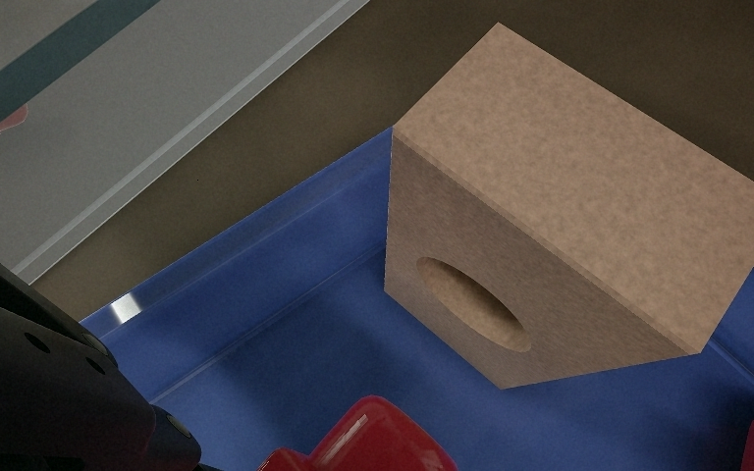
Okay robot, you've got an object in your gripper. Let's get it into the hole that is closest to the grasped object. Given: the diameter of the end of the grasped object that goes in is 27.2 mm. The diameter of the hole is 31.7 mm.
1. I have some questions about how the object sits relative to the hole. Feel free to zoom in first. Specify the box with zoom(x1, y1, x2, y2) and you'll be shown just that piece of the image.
zoom(360, 151, 680, 471)
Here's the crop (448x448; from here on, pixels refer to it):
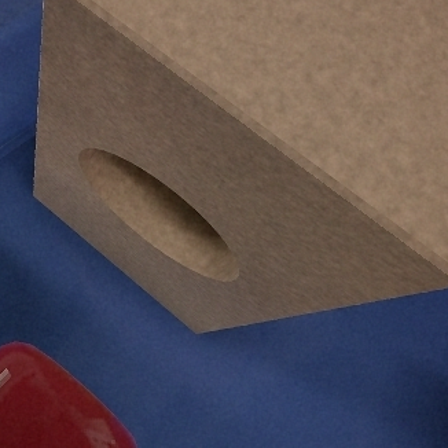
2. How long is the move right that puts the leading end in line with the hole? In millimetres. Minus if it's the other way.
-7.7
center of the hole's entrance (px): (153, 215)
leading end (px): (81, 388)
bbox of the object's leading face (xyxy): [22, 333, 146, 445]
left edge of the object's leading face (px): (21, 334)
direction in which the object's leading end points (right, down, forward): [0.65, -0.70, 0.29]
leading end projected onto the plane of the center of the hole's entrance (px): (192, 245)
